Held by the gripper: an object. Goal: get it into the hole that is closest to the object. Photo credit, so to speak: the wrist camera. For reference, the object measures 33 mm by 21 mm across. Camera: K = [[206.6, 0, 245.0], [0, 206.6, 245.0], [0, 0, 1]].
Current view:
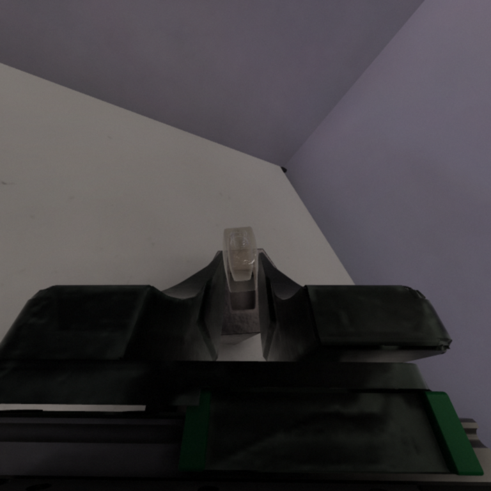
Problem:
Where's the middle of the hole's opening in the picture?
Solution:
(242, 289)

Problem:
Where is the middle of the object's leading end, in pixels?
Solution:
(241, 270)

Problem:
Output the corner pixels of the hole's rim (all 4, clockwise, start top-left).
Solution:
(229, 270), (253, 268), (256, 309), (230, 310)

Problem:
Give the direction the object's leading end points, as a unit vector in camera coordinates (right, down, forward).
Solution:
[0.02, 0.54, 0.84]

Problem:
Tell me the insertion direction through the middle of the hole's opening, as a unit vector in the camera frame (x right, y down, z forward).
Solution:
[-0.01, 0.30, 0.95]

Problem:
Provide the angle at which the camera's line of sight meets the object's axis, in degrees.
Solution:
26.1°

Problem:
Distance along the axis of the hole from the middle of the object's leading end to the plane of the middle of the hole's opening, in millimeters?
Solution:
Unclear when looking along the axis: probably 26 to 45 mm. A side view would settle it.

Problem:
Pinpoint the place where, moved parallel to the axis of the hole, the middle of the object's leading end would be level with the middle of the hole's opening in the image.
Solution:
(241, 276)

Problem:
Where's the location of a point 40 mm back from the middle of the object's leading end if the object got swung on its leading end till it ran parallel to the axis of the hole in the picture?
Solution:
(240, 257)

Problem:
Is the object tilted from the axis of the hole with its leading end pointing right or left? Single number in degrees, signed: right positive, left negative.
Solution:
1.6

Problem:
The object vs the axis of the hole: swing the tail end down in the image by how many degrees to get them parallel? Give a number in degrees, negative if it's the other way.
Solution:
15.4

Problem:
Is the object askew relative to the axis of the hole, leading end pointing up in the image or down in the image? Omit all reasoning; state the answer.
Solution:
down

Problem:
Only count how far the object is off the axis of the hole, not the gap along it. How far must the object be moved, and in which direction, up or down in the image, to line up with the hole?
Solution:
10.5 mm down

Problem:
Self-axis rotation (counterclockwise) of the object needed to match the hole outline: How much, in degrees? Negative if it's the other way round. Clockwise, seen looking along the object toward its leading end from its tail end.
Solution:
-2.0

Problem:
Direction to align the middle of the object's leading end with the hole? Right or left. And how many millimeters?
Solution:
right, 0.8 mm

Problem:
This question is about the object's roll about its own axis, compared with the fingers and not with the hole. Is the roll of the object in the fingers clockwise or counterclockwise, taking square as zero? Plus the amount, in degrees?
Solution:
counterclockwise, 5.8°
